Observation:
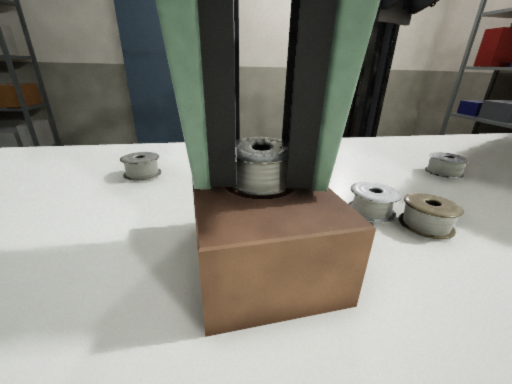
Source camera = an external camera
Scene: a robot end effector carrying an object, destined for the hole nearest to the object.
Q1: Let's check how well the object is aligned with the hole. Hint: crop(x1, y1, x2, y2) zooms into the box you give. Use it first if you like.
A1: crop(170, 100, 300, 230)
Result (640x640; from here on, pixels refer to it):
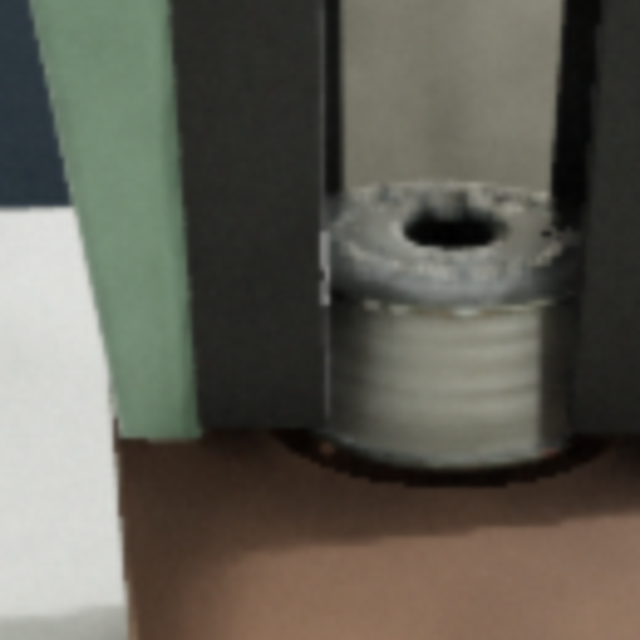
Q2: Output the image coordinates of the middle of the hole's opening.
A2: (443, 406)
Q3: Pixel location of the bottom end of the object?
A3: (444, 396)
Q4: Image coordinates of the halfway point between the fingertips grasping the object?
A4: (445, 327)
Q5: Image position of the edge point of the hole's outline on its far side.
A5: (445, 343)
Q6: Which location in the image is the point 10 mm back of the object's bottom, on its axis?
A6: (449, 255)
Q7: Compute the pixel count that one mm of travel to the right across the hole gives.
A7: 14.6
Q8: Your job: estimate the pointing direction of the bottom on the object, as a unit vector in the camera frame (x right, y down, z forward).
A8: [-0.02, 0.87, 0.50]
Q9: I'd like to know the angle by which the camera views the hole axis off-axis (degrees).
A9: 67°
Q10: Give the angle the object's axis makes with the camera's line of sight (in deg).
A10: 63°
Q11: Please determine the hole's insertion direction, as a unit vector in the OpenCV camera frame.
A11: [-0.02, 0.90, 0.43]
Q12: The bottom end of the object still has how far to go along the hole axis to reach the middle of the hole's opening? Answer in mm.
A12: 1 mm
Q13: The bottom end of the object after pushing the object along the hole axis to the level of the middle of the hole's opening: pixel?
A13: (443, 415)
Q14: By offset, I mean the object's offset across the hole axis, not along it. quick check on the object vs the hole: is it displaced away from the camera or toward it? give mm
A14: toward the camera, 2 mm
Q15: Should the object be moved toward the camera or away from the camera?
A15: away from the camera
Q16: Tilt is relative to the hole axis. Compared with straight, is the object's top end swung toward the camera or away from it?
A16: The top end is swung toward the camera.
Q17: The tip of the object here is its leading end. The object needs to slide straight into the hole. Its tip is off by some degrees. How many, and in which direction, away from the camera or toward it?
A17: 5 degrees, away from the camera.
